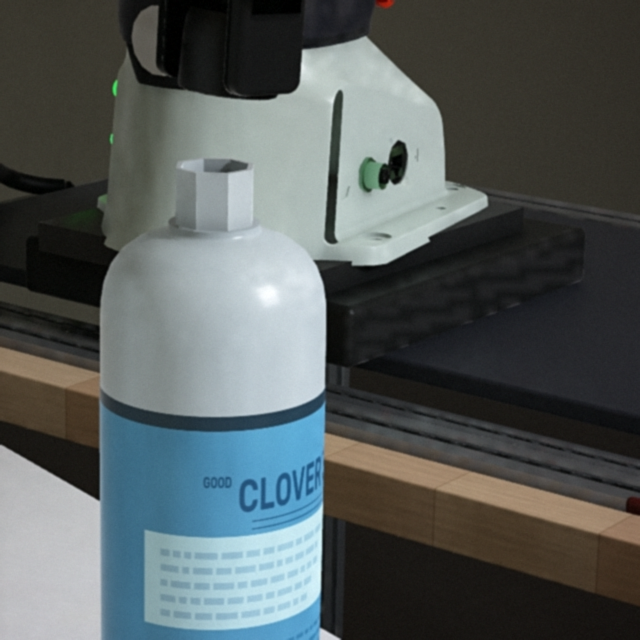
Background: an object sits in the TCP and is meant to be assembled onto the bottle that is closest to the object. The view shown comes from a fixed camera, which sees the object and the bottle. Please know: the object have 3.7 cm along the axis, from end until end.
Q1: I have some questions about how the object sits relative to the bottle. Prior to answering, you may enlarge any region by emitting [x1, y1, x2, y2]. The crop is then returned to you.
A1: [130, 50, 310, 230]
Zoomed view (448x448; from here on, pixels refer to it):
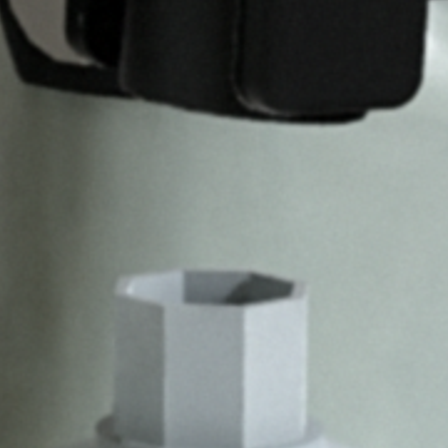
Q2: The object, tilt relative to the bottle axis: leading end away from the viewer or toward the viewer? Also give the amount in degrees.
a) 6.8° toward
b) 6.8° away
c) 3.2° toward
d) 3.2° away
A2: c
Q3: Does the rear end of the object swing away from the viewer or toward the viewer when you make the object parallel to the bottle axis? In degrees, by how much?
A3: toward, 3.2°
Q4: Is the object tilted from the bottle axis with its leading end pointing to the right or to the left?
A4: left
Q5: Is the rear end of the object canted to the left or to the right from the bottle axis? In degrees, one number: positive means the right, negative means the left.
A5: 6.0
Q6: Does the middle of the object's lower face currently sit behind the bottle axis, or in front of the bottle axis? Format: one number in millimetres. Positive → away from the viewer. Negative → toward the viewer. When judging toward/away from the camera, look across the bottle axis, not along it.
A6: -3.6
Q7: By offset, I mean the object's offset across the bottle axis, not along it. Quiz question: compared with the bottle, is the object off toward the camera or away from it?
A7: Toward it
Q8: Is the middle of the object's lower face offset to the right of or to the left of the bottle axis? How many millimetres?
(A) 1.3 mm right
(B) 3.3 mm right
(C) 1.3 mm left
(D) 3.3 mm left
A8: B
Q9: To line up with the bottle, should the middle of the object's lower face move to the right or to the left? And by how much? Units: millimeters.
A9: left, 3.3 mm
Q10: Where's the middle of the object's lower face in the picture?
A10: [243, 105]
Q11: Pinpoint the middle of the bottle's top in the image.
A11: [211, 287]
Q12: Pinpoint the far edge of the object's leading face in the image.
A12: [242, 90]
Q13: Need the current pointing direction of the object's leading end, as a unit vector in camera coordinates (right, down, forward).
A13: [-0.12, 0.97, 0.22]
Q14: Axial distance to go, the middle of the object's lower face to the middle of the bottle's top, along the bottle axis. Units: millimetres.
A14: 21.1 mm
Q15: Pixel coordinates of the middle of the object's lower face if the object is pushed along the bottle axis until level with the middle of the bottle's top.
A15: [240, 294]
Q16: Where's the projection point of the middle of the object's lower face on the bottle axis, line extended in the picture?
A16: [213, 99]
